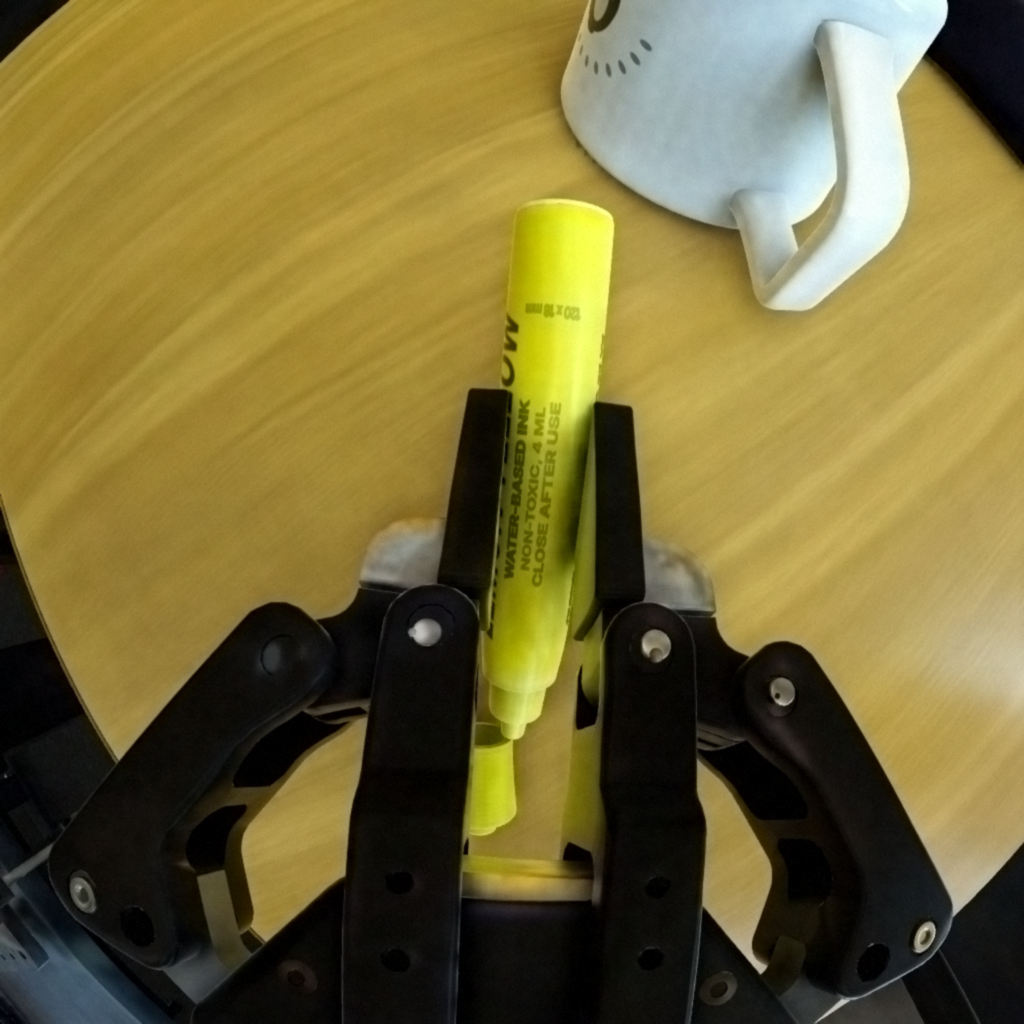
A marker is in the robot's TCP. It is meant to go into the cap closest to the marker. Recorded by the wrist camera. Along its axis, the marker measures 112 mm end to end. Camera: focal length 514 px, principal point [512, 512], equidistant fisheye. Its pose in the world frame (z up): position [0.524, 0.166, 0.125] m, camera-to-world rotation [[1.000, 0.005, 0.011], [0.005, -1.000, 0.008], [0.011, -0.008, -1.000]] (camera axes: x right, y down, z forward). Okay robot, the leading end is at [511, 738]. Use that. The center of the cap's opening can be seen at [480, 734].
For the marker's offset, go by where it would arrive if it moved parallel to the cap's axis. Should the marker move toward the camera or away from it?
away
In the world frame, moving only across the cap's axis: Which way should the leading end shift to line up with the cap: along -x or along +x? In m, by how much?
-x, 0.0075 m
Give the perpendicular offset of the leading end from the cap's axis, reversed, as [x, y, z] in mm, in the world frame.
[-7.5, 0.2, -3.3]
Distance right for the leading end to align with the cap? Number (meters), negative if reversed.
-0.0075
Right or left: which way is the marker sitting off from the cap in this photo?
right
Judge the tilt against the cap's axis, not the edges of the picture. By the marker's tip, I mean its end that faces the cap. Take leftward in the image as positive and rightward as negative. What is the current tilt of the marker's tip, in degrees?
3°
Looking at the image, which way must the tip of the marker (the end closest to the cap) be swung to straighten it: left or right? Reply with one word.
right
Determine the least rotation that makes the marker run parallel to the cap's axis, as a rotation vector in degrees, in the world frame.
[-15, 0, 3]
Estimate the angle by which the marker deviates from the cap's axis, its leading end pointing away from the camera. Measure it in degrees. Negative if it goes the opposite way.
15
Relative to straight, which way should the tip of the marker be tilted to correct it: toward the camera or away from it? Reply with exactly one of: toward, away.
toward
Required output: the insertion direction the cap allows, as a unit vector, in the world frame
[-0.02, -1.00, 0.00]
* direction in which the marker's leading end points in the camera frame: [-0.09, 0.96, 0.26]
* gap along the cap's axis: 0.0006 m
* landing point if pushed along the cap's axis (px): [511, 740]
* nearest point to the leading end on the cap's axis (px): [480, 732]
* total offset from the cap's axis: 0.0082 m
